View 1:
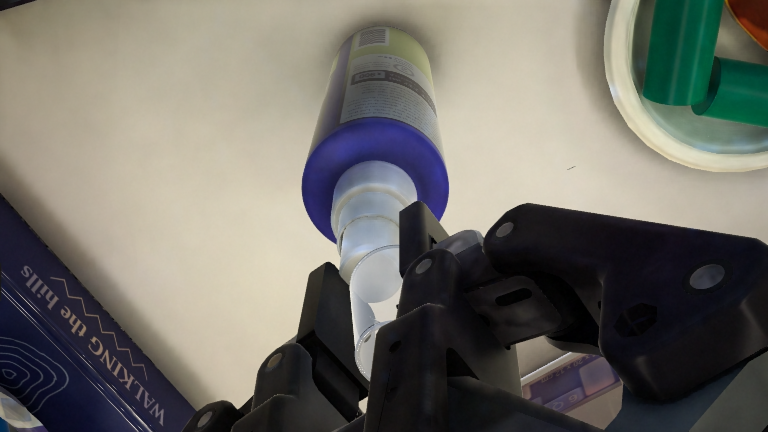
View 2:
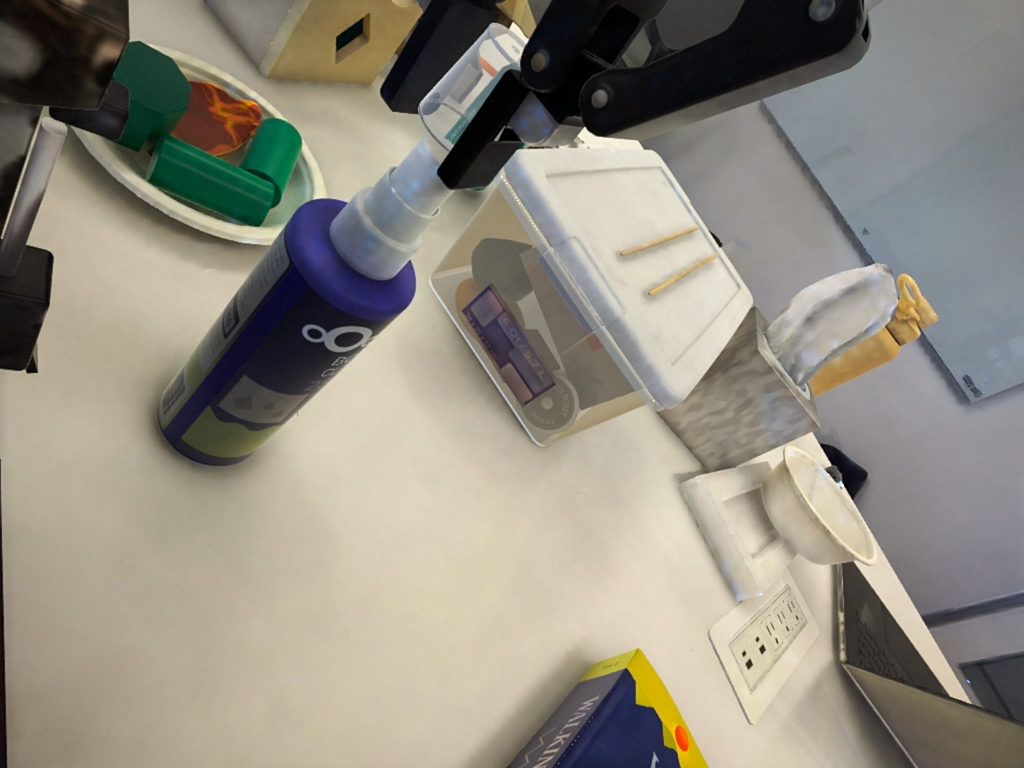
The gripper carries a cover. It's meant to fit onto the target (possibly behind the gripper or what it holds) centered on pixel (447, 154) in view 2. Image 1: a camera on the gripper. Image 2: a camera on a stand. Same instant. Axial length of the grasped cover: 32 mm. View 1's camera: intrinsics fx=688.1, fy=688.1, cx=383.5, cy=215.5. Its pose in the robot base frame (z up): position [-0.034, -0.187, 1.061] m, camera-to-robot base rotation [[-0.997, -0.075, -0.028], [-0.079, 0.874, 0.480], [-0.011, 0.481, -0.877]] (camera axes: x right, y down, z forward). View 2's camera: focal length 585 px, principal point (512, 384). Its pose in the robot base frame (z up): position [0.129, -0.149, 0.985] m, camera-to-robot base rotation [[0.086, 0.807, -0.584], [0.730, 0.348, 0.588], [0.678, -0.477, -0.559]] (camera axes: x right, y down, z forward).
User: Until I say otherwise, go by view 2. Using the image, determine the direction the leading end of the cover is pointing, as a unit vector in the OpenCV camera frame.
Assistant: [-0.62, 0.48, 0.62]
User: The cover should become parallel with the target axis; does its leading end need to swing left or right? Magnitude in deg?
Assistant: Left, 3°
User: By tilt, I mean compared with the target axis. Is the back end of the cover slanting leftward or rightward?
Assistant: It slants leftward.
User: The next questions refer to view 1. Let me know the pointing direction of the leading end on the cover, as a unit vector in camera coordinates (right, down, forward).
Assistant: [0.03, -0.41, 0.91]
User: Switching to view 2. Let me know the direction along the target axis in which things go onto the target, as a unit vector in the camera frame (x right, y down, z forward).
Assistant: [-0.68, 0.48, 0.56]
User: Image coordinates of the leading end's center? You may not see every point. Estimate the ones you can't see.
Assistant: (453, 132)
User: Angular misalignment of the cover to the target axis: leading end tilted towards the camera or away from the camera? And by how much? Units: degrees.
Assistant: Away, 3°
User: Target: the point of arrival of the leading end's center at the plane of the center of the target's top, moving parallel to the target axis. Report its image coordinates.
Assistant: (446, 140)
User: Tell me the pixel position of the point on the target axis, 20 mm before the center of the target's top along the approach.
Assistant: (490, 106)
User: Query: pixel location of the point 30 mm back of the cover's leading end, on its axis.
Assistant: (513, 53)
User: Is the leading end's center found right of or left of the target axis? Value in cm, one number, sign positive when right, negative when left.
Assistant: -0.29
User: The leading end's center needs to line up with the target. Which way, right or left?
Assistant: Right
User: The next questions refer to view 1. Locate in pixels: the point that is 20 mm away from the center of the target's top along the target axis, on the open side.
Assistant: (368, 323)
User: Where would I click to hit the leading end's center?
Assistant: (397, 286)
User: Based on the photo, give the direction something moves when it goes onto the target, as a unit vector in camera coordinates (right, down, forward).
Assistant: [0.01, -0.48, 0.88]
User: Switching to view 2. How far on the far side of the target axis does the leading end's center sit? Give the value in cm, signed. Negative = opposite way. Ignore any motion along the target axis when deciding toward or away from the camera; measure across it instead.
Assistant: +0.68
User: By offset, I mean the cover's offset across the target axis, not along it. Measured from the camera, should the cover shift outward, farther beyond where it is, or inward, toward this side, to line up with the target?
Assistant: Inward
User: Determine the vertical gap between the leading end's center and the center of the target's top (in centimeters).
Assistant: 0.35 cm
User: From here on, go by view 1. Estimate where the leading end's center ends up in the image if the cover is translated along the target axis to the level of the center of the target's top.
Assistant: (397, 279)
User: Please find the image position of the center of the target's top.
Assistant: (370, 278)
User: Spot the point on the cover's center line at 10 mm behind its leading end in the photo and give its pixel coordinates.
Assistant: (397, 306)
